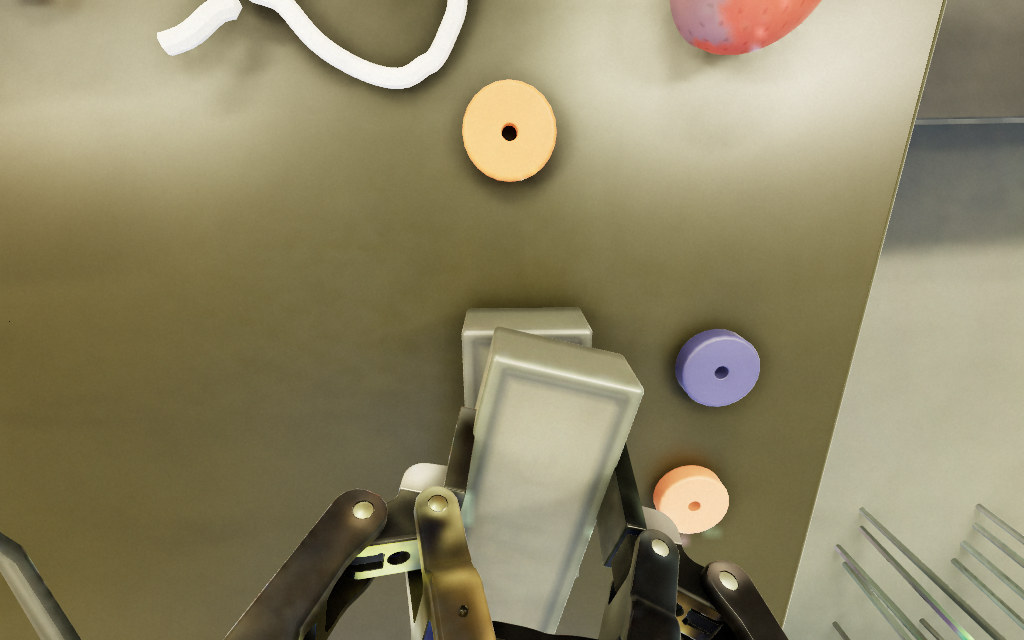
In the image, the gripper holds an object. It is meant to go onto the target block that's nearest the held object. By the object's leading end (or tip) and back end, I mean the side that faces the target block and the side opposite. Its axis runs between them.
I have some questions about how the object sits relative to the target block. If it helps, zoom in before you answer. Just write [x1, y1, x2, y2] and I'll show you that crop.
[310, 170, 780, 640]
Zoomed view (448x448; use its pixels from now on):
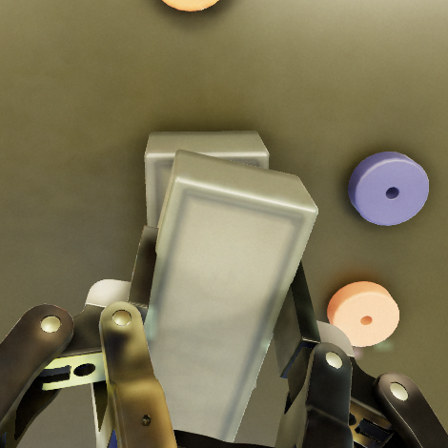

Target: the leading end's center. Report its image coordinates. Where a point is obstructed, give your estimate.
[200, 291]

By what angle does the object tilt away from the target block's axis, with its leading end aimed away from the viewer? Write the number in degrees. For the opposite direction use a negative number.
1.0

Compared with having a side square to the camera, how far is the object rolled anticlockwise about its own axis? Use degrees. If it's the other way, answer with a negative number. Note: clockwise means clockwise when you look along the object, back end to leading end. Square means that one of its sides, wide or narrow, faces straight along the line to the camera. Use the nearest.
-15.7

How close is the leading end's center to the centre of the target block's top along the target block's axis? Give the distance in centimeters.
0.34 cm

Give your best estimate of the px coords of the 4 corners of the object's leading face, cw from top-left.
[177, 146], [299, 175], [219, 407], [117, 388]

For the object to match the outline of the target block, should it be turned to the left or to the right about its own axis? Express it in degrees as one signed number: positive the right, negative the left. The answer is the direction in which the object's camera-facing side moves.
-14.1

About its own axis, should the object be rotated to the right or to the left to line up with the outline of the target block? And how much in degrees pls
14.1° left

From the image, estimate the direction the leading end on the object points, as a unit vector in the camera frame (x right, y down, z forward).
[0.00, -0.31, 0.95]

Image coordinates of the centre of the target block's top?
[206, 284]

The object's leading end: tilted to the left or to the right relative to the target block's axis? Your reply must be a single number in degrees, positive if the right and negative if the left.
1.1
